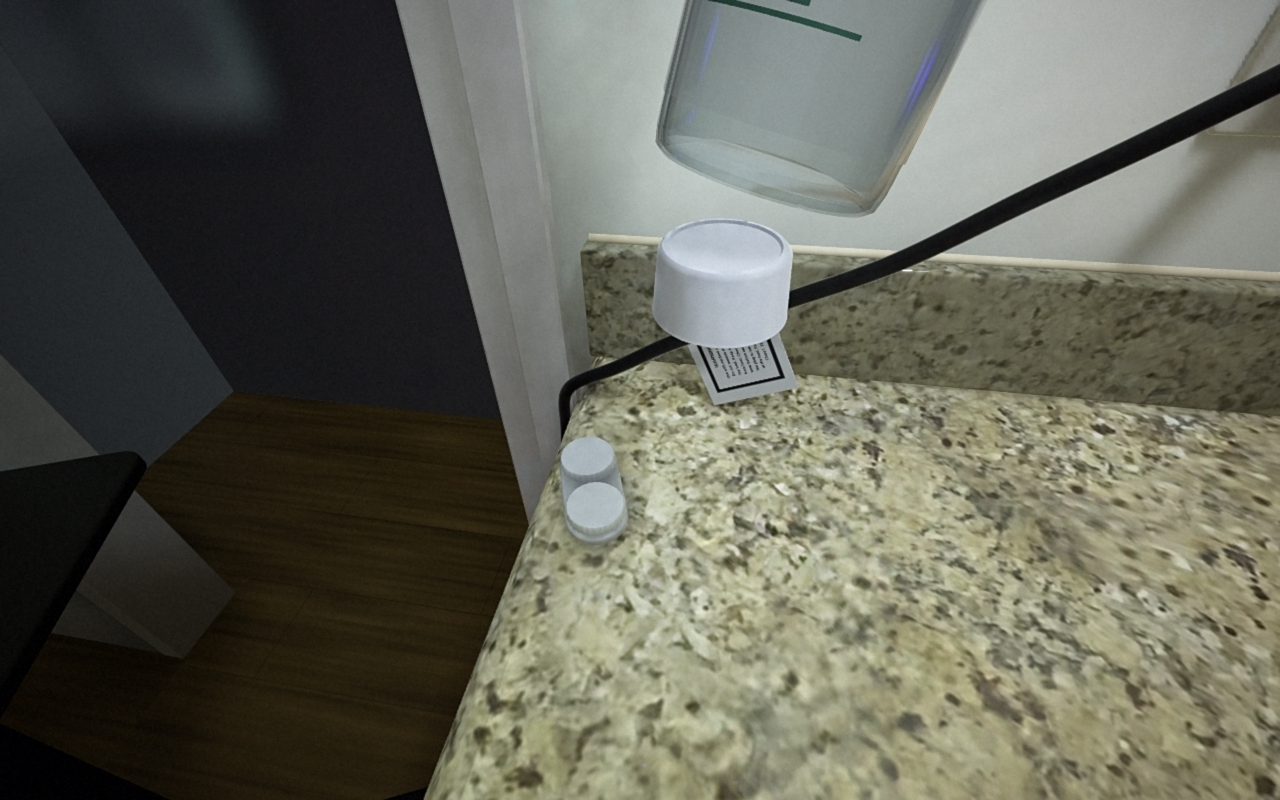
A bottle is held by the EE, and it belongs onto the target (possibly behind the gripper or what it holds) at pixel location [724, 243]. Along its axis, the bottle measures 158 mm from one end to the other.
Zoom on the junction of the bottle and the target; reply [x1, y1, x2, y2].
[560, 0, 950, 390]
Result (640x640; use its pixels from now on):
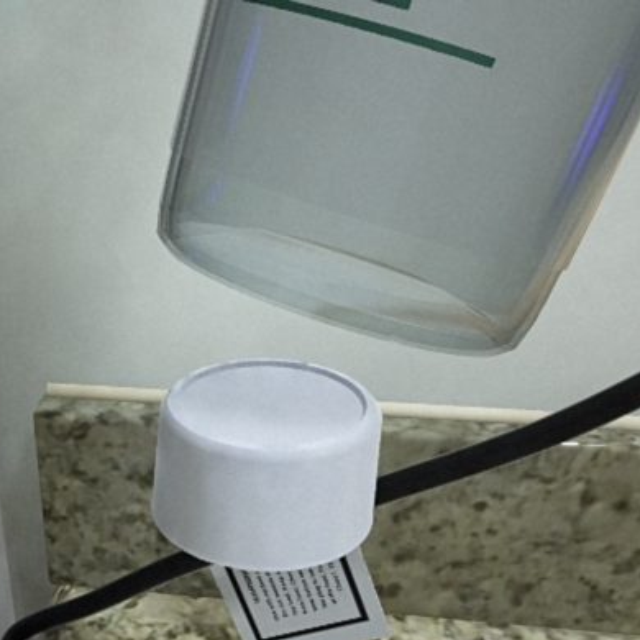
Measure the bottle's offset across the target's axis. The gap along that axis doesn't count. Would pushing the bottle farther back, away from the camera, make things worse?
Yes
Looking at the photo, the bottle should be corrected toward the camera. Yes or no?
Yes
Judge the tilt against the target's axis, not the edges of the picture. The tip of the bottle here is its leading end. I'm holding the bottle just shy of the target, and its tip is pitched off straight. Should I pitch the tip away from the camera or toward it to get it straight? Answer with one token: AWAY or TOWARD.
AWAY
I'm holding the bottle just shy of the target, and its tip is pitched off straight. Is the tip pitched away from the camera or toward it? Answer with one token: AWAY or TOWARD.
TOWARD
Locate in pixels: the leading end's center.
[332, 292]
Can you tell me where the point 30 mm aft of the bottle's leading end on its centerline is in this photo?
[418, 53]
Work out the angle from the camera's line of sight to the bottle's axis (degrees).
82°
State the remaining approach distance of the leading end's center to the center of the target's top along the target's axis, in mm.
14 mm
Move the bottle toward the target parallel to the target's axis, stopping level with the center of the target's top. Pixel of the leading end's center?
[320, 385]
